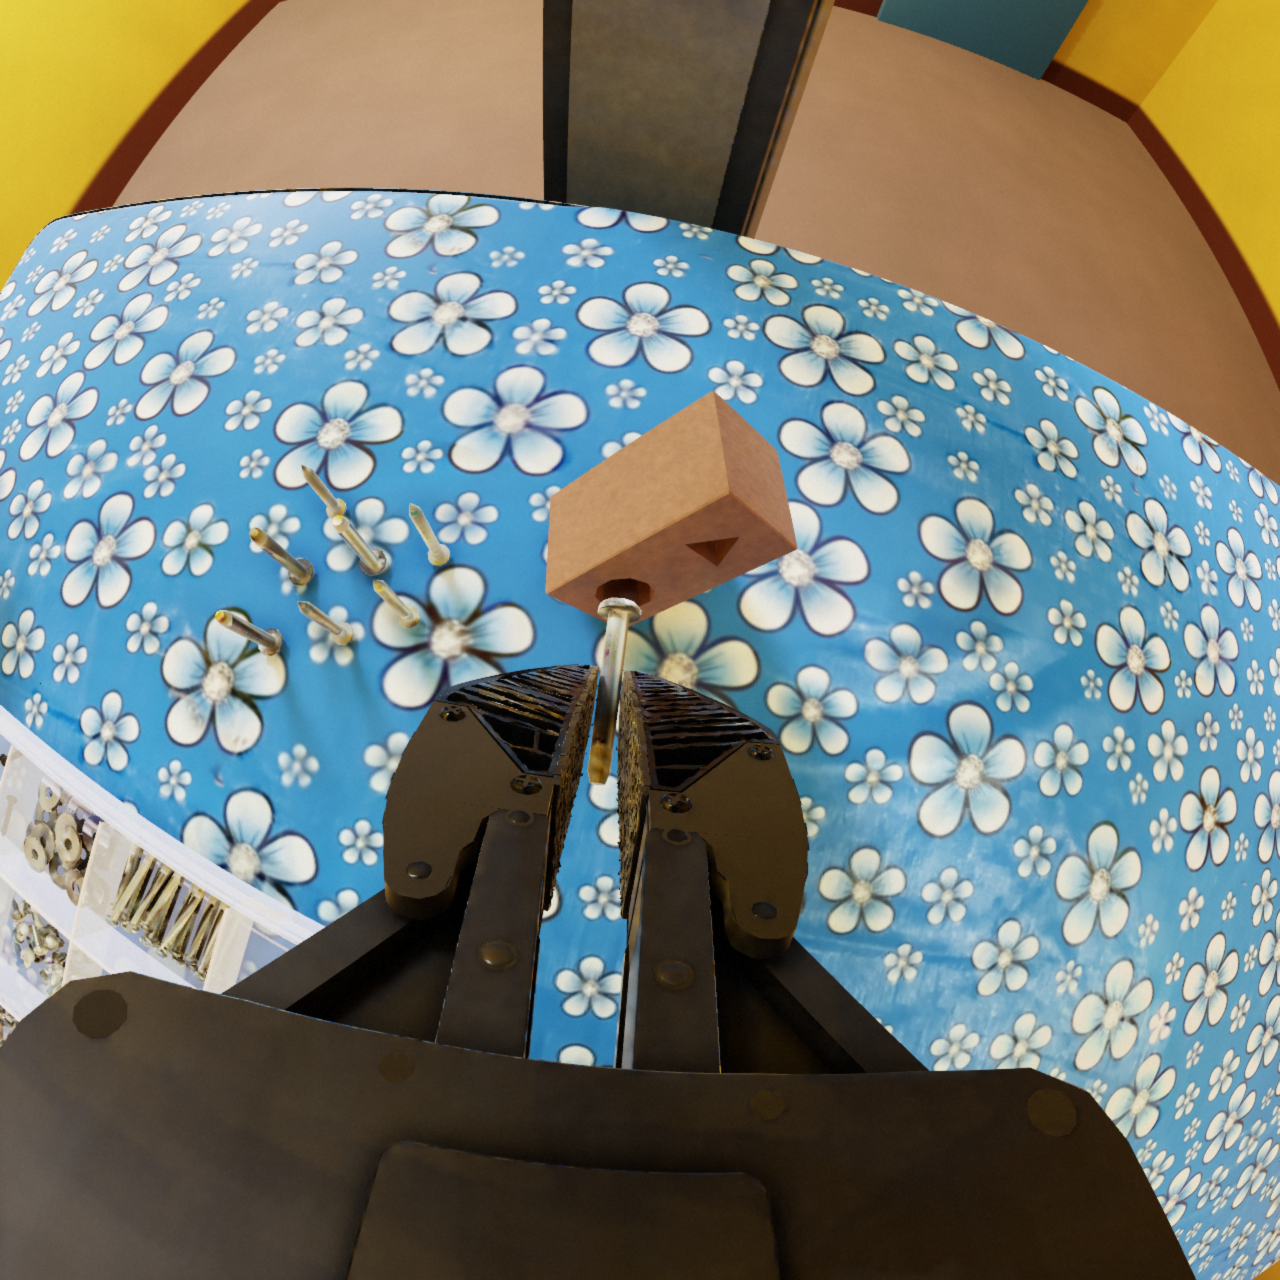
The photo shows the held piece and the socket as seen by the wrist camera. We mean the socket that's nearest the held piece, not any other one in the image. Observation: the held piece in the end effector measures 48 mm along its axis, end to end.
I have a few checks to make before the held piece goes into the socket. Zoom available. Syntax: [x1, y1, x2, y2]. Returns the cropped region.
[480, 480, 800, 800]
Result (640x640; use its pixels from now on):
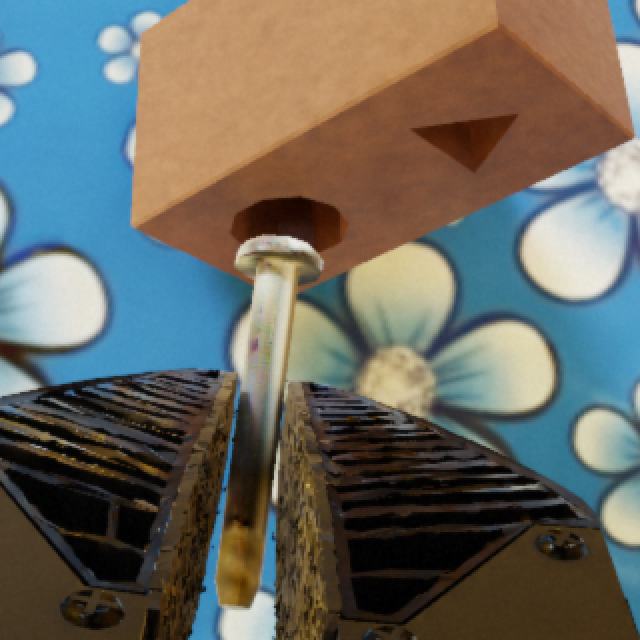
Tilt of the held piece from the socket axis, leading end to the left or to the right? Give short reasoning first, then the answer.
Leading end at (281, 245)
30 mm back along its center line: (252, 464)
If it were straight, that would be at (286, 458)
The difference has a component of 34.0 px to the left
At about 8.15 px/mm, that's 34.0 / 8.15 = 4.2 mm
Its back end leans asin(4.2 / 30) = 8° that way, so its leading end points to the right
=> right
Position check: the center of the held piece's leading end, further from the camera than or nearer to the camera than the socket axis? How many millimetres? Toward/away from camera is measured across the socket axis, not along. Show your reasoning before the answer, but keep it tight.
Leading end at (281, 245), socket at (289, 228)
Gap along the axis ≈ 6.7 mm
Pushed straight in, it lands at (280, 202)
Its miss has a component of 26.4 px nearer to the camera
Scale that way ≈ 3.85 px/mm
Offset = 26.4 / 3.85 = 6.9 mm
=> nearer, 6.9 mm
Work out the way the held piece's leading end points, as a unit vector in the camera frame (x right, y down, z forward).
[0.11, -0.92, 0.37]
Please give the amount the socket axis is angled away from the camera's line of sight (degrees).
59°
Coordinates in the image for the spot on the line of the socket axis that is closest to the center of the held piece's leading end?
(290, 270)
